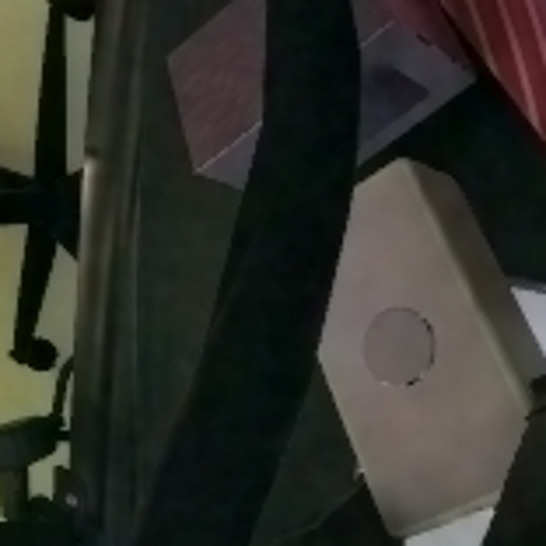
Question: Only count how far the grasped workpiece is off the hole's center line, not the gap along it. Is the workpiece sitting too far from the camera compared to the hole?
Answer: Yes

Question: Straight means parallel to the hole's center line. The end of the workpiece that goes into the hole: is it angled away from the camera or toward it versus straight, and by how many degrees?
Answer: Toward the camera, 4°

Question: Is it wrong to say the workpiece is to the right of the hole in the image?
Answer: Yes

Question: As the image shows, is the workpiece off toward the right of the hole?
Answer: No
